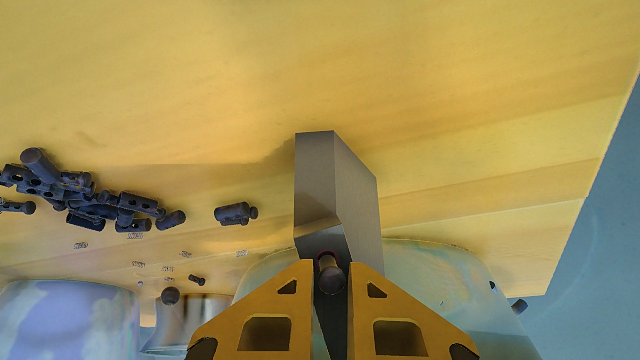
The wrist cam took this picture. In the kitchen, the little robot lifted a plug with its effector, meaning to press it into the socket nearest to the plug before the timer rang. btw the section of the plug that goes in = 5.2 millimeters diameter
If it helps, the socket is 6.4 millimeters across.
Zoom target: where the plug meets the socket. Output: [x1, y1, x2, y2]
[280, 220, 380, 320]
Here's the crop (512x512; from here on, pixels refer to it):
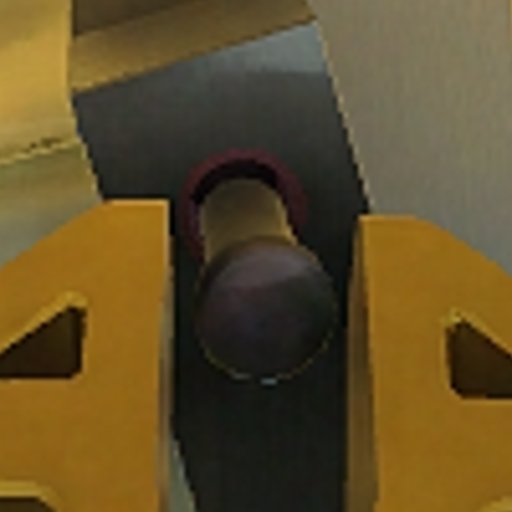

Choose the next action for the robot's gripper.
It's lined up and straight, so slide it straight in.

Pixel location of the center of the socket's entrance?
(241, 211)

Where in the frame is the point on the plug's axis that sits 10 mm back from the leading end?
(254, 272)

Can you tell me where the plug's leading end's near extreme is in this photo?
(230, 176)

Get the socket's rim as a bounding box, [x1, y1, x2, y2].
[188, 159, 294, 263]

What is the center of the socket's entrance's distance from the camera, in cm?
12.5 cm

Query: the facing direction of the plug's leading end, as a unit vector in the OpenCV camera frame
[-0.06, -0.09, 0.99]

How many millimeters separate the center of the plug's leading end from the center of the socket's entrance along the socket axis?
2.0 mm

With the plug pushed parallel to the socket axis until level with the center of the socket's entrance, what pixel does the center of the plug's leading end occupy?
(238, 208)

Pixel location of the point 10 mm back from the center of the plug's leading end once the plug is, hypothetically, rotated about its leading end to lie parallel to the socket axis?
(254, 268)
